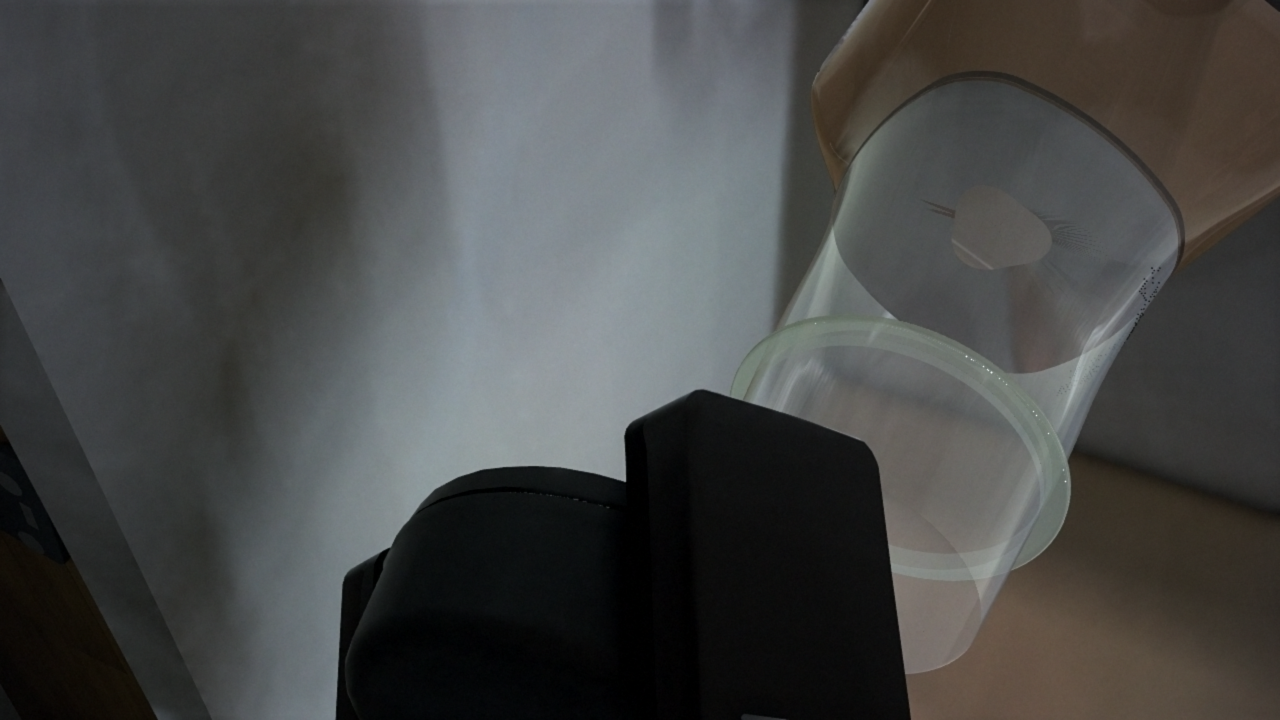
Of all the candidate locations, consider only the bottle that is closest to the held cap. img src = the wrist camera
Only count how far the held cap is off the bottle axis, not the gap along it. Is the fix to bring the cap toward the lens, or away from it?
Away from the lens, 5.9 mm.
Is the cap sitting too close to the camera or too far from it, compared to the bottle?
Too close
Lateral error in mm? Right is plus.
-16.7 mm
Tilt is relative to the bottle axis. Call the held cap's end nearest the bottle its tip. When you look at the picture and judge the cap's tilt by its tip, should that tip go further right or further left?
The tip should go further right.
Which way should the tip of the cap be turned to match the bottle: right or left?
Right
